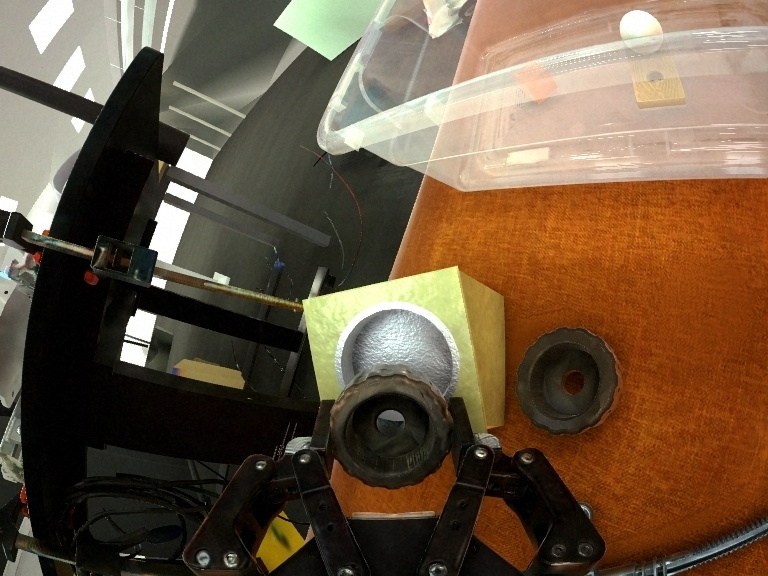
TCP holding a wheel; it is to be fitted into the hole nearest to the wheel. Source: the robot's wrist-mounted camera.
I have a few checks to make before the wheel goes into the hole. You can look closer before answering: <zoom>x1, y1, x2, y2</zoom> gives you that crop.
<zoom>160, 230, 470, 540</zoom>
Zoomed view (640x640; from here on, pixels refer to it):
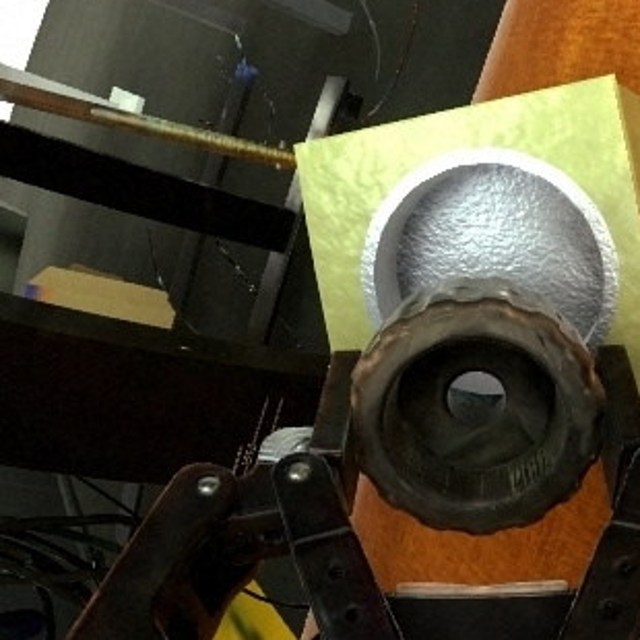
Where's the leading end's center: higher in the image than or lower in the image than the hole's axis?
Lower
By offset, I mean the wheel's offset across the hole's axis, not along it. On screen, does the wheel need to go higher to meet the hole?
Yes
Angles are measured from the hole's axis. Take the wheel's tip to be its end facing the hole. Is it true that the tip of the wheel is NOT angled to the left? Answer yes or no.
no
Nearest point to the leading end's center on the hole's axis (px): (477, 286)
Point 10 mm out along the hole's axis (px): (475, 287)
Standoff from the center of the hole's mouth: 8.7 mm
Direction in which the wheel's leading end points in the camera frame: [0.04, 0.06, 1.00]
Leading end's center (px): (477, 385)
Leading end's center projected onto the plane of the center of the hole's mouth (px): (484, 376)
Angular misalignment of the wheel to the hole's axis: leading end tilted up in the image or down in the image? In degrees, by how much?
0°
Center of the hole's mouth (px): (484, 281)
